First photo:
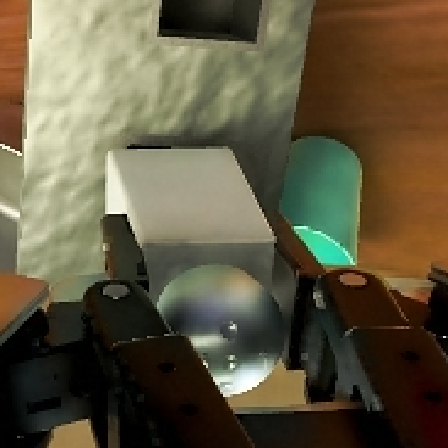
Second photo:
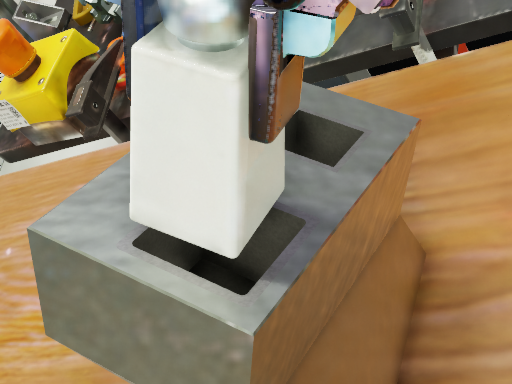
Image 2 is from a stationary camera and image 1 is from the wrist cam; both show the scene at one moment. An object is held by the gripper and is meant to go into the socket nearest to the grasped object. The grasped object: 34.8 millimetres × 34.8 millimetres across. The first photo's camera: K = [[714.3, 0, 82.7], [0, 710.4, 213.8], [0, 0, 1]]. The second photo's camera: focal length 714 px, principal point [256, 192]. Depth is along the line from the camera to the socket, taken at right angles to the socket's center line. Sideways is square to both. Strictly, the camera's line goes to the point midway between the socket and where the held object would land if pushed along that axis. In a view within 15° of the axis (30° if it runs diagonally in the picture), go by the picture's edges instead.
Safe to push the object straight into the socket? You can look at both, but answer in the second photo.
Not yet. Tilt the object's back end 4° away from the viewer, pivoting on its leading end. Twist it 5° clockwise, as seen from its back end. Shift the object 0.0039 m to the right and 0.0063 m toward the viewer. Then guide it straight in.
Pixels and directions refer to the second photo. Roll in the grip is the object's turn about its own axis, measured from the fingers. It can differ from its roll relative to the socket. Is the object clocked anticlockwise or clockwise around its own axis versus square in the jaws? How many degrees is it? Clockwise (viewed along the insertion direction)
1° clockwise
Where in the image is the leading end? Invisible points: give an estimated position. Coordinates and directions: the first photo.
[166, 205]
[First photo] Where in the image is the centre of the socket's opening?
[185, 211]
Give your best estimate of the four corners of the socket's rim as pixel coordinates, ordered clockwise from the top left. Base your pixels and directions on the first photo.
[126, 144], [259, 153], [240, 275], [114, 267]
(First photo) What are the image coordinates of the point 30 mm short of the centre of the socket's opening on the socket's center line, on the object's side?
[203, 248]
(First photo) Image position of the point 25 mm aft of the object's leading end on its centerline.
[181, 241]
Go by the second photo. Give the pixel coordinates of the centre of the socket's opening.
[221, 232]
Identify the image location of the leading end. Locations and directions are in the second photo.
[209, 203]
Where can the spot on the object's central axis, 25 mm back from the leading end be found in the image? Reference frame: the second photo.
[209, 137]
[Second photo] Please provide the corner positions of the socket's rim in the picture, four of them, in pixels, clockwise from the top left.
[129, 244], [202, 179], [308, 221], [244, 297]
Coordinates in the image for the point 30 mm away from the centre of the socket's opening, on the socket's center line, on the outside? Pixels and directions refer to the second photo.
[224, 148]
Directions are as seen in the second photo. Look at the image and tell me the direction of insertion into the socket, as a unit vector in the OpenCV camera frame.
[-0.06, 0.80, 0.60]
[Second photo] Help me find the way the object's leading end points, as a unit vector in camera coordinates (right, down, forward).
[-0.05, 0.75, 0.66]
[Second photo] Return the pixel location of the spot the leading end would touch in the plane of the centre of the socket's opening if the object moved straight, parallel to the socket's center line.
[209, 218]
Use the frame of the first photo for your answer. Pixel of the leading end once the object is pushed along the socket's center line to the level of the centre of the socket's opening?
[164, 199]
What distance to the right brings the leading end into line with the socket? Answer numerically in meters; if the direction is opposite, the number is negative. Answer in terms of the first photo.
0.0041
